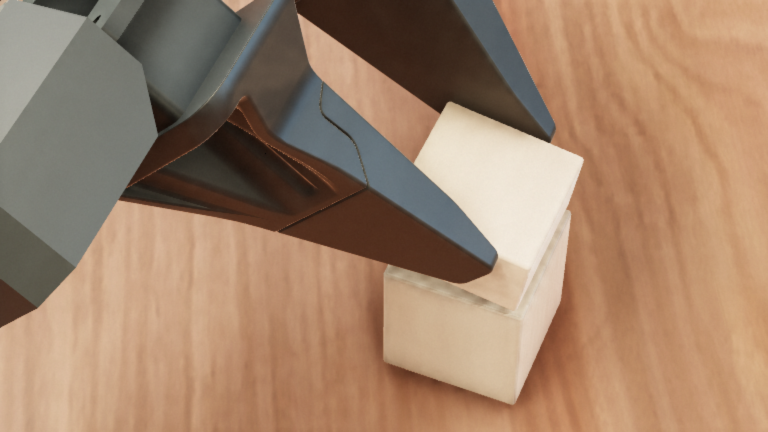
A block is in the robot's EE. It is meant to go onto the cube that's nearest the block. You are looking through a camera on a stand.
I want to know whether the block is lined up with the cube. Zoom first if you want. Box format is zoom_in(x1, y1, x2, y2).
zoom_in(330, 62, 700, 432)
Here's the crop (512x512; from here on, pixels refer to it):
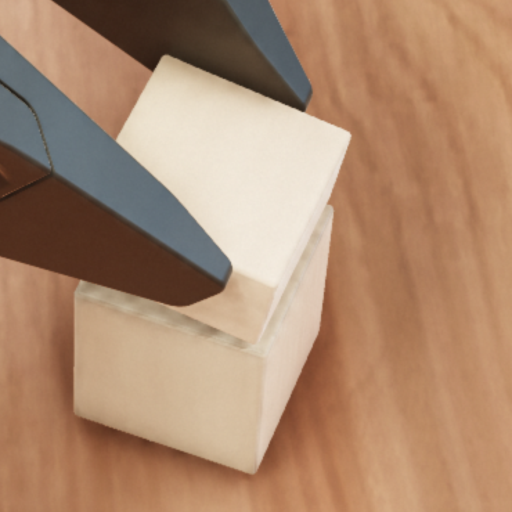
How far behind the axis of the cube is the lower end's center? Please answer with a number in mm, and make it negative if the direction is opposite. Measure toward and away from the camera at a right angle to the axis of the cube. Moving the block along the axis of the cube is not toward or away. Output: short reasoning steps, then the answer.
Lower end at (200, 229), cube at (204, 247)
Gap along the axis ≈ 4.1 mm
Pushed straight on, it lands at (199, 247)
Its miss has a component of 0.8 px toward the viewer
Scale that way ≈ 5.59 px/mm
Offset = 0.8 / 5.59 = 0.1 mm
Answer: -0.1
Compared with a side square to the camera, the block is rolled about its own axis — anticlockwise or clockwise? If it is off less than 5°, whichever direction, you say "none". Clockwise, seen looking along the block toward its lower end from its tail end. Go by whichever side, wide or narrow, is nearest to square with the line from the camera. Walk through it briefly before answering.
Across its lower end, its midline runs from (108, 189) to (294, 270)
Square to the camera, that would run from (102, 202) to (299, 257)
So it's rolled about 9° clockwise
Answer: Clockwise
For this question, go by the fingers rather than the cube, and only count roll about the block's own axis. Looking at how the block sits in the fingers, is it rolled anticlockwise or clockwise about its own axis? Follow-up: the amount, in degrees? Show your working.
Across its lower end, its midline runs from (108, 189) to (294, 270)
Square in the fingers, that would run from (106, 191) to (295, 268)
So it's rolled about 2° clockwise
Answer: Clockwise, 2°
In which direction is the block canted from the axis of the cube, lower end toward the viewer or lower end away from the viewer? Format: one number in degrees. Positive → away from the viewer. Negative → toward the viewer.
+4
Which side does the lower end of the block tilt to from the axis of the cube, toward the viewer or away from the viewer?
Away
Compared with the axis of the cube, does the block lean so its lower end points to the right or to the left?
Left
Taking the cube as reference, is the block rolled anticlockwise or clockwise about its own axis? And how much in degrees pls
Clockwise, 1°
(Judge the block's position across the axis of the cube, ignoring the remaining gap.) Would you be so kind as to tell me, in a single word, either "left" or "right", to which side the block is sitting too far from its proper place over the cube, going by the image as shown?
left
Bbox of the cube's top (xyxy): [68, 145, 336, 355]
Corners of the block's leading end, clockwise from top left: (148, 116), (330, 195), (256, 349), (66, 265)
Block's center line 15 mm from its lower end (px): (218, 167)
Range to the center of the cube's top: 37.1 cm
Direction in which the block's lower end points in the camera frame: [-0.12, 0.57, 0.81]
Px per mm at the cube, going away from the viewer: 5.6
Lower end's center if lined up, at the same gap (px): (205, 229)
